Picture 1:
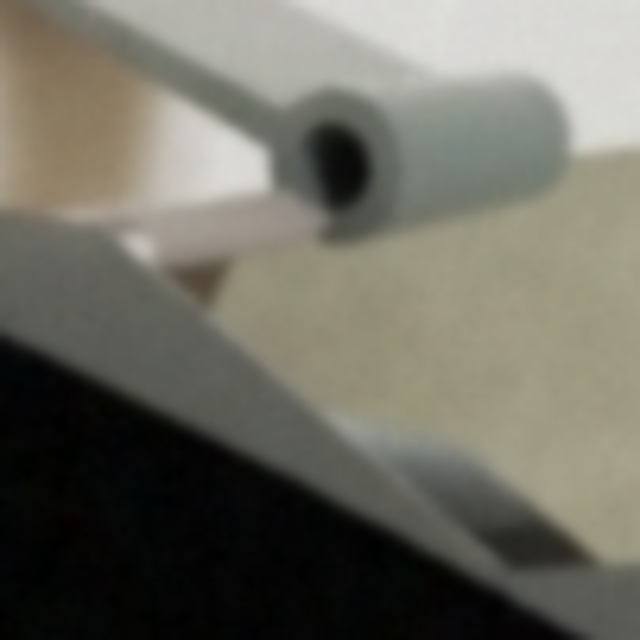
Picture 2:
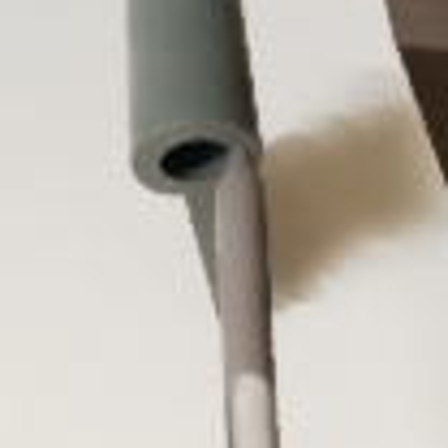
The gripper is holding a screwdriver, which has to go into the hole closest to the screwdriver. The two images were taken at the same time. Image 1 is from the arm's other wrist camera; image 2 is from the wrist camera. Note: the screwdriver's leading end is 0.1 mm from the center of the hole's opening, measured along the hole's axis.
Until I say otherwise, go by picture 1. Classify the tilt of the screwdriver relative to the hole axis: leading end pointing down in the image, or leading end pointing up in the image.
Down
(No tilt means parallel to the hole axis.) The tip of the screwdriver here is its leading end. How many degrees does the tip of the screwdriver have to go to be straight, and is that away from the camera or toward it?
2°, toward the camera
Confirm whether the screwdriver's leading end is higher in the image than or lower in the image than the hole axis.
Lower
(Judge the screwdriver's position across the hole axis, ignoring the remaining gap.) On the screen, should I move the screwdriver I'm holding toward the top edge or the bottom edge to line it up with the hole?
top
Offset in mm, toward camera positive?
-2.4 mm
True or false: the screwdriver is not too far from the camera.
False
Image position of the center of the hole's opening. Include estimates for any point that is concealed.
(333, 166)
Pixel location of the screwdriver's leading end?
(323, 218)
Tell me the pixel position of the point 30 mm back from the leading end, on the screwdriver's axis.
(179, 234)
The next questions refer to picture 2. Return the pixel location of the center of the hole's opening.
(196, 161)
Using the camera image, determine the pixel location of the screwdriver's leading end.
(239, 149)
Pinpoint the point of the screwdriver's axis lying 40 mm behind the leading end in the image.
(250, 389)
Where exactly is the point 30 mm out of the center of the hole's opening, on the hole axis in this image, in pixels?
(213, 330)
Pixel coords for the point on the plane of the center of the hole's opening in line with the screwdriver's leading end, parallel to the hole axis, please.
(239, 149)
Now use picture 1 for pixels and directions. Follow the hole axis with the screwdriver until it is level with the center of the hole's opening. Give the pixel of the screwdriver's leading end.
(323, 218)
